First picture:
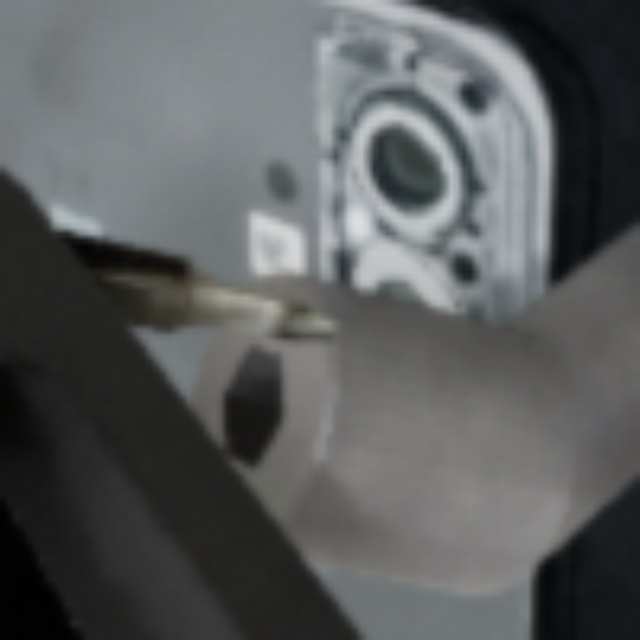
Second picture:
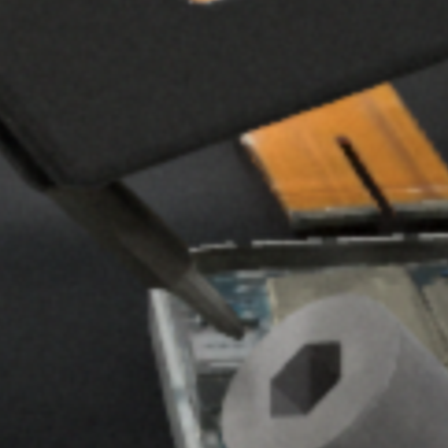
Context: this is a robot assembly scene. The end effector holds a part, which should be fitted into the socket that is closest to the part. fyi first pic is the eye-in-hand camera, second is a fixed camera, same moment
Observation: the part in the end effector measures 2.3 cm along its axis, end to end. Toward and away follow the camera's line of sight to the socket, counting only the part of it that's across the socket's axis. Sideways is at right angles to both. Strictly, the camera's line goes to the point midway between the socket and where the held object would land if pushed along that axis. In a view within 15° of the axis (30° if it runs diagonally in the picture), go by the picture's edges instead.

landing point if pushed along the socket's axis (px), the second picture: (245, 340)
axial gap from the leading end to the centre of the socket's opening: 1 mm
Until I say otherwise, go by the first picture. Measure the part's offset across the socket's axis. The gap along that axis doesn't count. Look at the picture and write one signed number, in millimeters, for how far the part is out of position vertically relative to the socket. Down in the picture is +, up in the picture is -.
-5 mm
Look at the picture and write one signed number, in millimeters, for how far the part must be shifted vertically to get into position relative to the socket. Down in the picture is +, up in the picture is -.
+5 mm
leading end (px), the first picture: (331, 329)
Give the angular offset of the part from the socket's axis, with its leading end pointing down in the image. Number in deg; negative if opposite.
-1
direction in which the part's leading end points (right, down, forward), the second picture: [0.56, 0.54, 0.63]
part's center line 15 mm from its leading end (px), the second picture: (125, 226)
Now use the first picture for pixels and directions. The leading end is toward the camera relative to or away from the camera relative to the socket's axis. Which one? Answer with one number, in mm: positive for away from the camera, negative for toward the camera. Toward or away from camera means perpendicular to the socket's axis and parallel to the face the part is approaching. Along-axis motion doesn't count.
-8
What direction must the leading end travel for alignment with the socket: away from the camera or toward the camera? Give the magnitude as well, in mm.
away, 8 mm
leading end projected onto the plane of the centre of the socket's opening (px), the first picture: (342, 332)
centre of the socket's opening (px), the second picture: (305, 379)
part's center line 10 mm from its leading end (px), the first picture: (163, 292)
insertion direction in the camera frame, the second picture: [0.58, 0.58, 0.57]
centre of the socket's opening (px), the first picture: (253, 406)
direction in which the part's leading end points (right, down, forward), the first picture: [0.91, 0.23, 0.33]
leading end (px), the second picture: (240, 334)
